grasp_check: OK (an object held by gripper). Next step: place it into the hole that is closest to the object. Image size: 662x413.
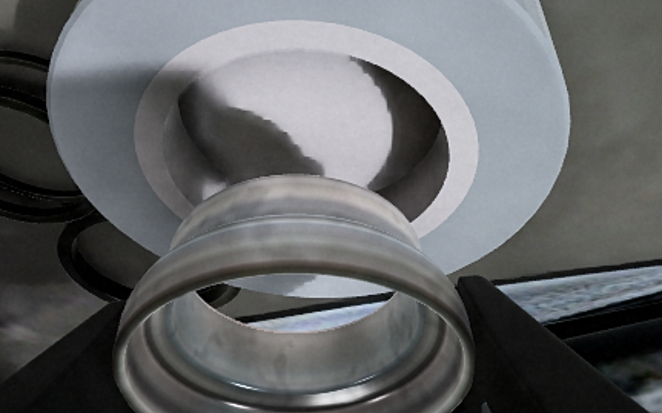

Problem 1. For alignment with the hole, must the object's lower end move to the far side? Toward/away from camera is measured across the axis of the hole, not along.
No
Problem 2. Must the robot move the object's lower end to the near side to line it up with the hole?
Yes
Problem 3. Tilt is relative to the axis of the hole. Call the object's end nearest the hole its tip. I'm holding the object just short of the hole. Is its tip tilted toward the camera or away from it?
Away from the camera.
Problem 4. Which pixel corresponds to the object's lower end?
(296, 265)
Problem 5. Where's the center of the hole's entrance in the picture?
(304, 165)
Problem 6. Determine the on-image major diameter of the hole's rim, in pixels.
288
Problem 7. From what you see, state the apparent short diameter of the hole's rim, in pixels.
199
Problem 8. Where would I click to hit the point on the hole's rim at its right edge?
(445, 178)
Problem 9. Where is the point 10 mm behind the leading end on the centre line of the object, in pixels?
(295, 327)
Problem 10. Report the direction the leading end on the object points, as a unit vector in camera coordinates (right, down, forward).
[-0.02, -0.67, 0.74]
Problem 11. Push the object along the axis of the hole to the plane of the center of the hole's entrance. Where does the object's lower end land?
(303, 189)
